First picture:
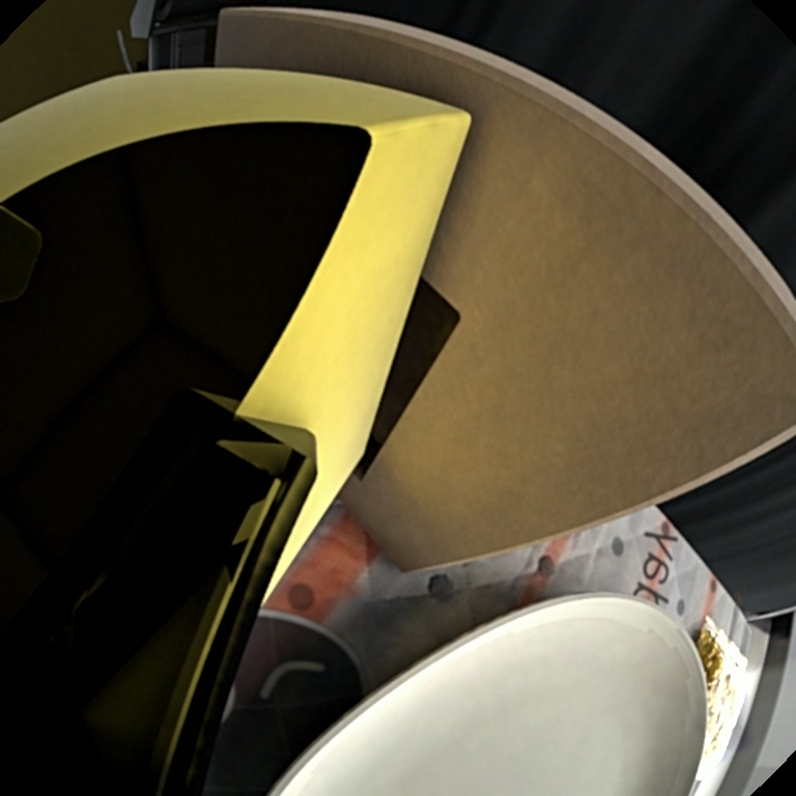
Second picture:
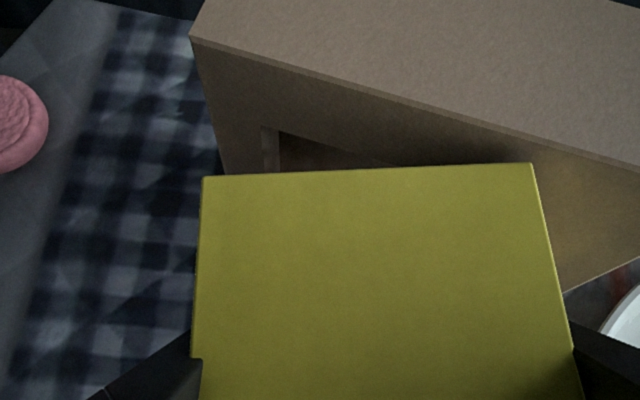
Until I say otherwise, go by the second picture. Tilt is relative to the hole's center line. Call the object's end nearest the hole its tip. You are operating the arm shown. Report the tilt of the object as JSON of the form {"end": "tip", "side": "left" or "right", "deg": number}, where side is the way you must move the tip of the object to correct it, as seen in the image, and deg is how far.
{"end": "tip", "side": "right", "deg": 19}
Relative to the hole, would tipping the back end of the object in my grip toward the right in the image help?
No
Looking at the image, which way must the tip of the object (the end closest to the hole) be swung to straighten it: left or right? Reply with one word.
right
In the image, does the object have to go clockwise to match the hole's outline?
Yes.
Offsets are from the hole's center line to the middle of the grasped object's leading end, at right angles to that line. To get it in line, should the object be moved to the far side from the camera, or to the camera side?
To the far side from the camera, 17 mm.
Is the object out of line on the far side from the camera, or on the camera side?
On the camera side, 17 mm.
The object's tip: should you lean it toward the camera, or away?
toward
